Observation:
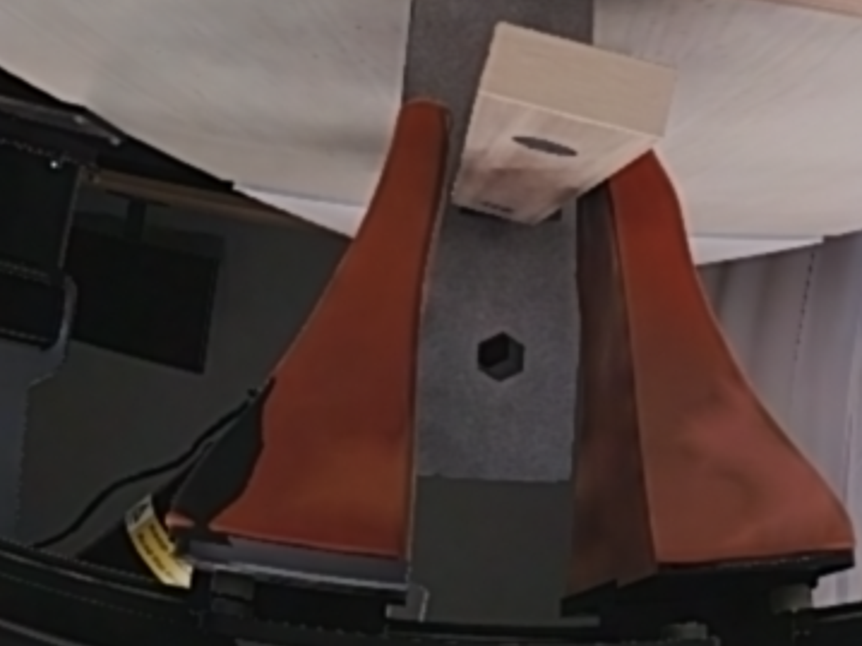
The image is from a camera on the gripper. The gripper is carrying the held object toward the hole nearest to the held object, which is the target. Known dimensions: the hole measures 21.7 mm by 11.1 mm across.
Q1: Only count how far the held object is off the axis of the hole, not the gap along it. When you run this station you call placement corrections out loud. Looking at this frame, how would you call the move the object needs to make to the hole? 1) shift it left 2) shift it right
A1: 2
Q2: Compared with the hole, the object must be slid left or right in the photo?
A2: Right
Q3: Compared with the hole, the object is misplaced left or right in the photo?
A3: Left
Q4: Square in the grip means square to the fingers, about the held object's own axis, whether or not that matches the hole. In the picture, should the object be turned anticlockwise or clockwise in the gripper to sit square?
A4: anticlockwise
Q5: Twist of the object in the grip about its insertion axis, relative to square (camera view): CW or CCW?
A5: CW
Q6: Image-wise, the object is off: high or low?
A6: Low
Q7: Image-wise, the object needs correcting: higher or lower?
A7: Higher
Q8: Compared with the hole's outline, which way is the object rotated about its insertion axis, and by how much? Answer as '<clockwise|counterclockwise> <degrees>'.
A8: clockwise 11
